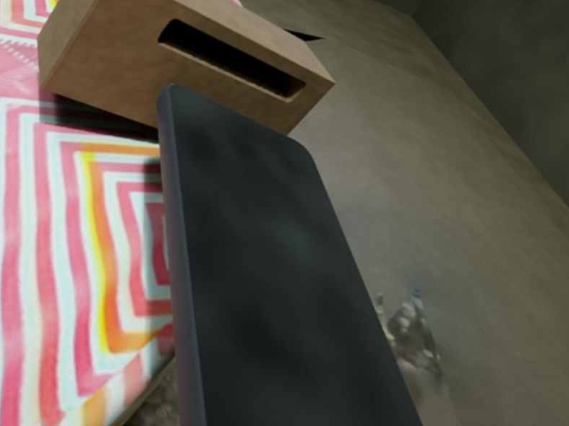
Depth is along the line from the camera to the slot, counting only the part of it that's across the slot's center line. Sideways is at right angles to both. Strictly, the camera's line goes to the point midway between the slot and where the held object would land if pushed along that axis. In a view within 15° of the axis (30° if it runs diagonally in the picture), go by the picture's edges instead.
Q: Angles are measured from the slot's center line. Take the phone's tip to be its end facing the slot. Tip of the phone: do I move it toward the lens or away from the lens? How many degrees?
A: Toward the lens, 6.9°
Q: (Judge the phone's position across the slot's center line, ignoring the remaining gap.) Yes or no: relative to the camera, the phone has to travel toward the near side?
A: Yes
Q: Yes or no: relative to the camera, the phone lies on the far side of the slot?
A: Yes
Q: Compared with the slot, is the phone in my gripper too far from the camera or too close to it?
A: It's too far from the camera.
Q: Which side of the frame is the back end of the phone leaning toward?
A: Left
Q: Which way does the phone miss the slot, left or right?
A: left
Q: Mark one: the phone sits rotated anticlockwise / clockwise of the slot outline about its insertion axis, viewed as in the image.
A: anticlockwise
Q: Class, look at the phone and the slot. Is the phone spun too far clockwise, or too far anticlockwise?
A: anticlockwise
